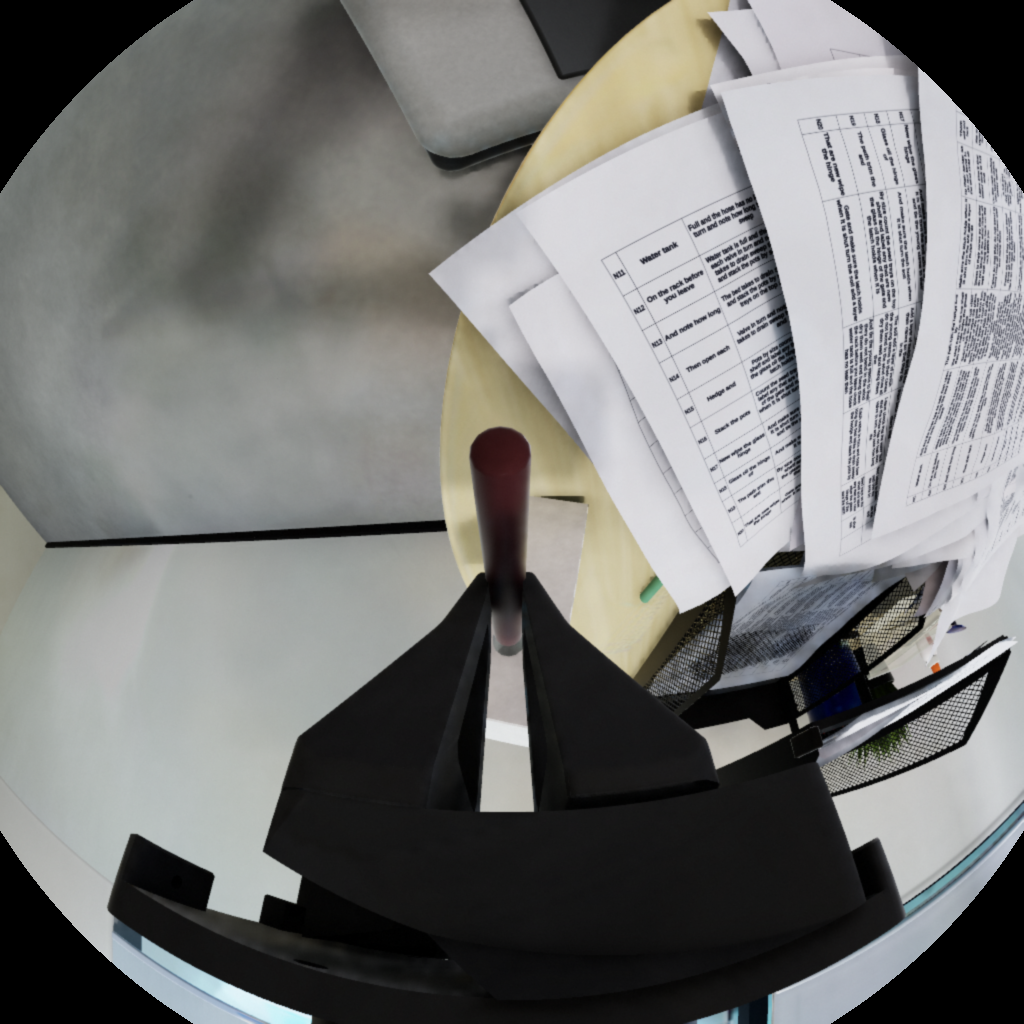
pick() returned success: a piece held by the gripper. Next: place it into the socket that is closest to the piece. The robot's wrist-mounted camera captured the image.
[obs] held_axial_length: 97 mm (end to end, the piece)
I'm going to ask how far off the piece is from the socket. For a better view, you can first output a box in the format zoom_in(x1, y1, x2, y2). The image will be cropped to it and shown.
zoom_in(420, 550, 570, 700)
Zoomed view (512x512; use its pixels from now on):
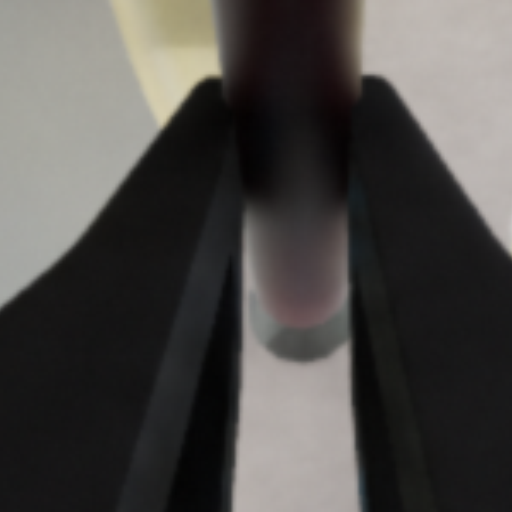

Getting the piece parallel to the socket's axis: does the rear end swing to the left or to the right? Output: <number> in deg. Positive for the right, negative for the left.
-1

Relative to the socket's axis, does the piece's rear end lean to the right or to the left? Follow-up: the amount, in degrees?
Right, 1 degree

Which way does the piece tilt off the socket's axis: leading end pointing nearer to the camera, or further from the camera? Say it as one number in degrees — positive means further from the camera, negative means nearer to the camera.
9

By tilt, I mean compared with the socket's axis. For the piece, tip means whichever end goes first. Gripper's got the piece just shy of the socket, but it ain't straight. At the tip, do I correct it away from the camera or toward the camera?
Toward

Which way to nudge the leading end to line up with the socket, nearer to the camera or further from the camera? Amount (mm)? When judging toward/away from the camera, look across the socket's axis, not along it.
Further, 4.3 mm

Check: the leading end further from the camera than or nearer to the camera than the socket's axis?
Nearer
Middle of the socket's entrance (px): [302, 307]
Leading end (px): [301, 280]
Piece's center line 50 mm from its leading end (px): [291, 76]
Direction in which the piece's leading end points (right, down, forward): [0.01, 0.57, 0.82]
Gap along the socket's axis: 15.5 mm
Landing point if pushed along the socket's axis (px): [306, 340]
